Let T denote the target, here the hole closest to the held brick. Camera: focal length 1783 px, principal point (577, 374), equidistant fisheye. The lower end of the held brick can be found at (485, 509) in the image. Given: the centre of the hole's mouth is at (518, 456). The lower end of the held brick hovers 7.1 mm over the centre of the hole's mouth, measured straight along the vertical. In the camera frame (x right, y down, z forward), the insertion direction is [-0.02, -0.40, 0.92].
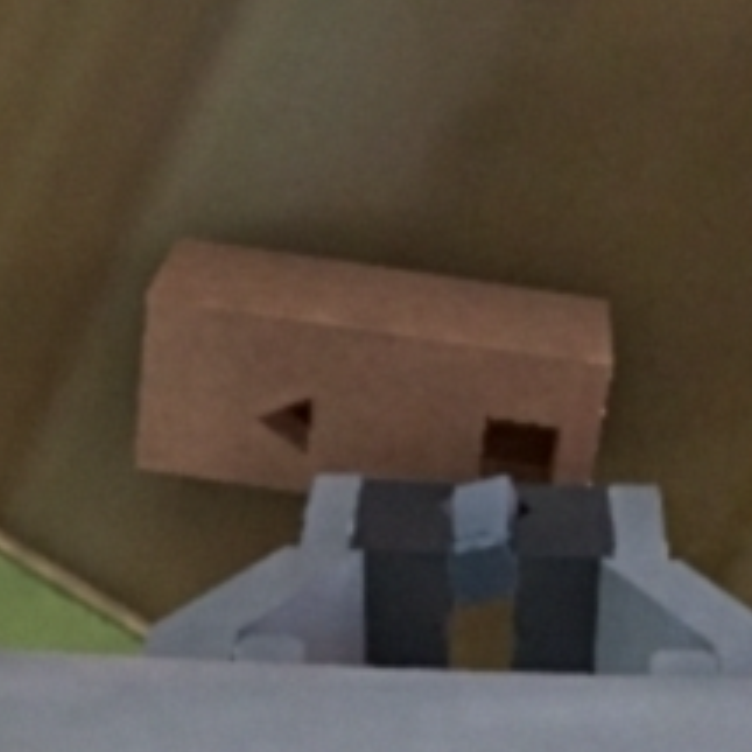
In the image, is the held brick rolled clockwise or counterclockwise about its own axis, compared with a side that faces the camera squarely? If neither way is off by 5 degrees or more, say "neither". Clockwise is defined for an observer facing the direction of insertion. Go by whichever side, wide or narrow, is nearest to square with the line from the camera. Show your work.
Across its leading end, its midline runs from (451, 518) to (519, 501)
Square to the camera, that would run from (449, 507) to (520, 511)
So it's rolled about 21° counterclockwise
Answer: counterclockwise
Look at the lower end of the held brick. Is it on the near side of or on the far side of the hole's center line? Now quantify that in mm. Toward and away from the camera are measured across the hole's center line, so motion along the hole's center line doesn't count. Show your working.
Leading end at (485, 509), hole at (518, 456)
Gap along the axis ≈ 7.1 mm
Pushed straight in, it lands at (487, 479)
Its miss has a component of 24.6 px to the far side
Scale that way ≈ 8.07 px/mm
Offset = 24.6 / 8.07 = 3.0 mm
Answer: 3.0 mm to the far side
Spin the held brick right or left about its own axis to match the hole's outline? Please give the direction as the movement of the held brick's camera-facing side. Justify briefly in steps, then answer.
Across its leading end, its midline runs from (451, 518) to (519, 501)
Matched to the hole, that would run from (449, 505) to (520, 514)
So it's rolled about 26° left
Answer: right
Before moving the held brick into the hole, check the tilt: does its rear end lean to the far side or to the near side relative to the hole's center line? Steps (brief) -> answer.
If it were straight, the held brick would be seen about 28° from end-on
It's seen about 36° from end-on
Its rear end leans 36 - 28 = 8° to the far side, so its leading end points to the near side
Answer: far side
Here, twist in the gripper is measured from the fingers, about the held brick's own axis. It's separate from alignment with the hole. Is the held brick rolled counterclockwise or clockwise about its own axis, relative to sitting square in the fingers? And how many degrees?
19 degrees counterclockwise
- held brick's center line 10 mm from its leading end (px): (482, 567)
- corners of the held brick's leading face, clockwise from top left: (439, 490), (508, 473), (530, 528), (462, 545)
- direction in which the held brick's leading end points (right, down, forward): [-0.01, -0.53, 0.85]
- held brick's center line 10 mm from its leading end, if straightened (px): (482, 555)
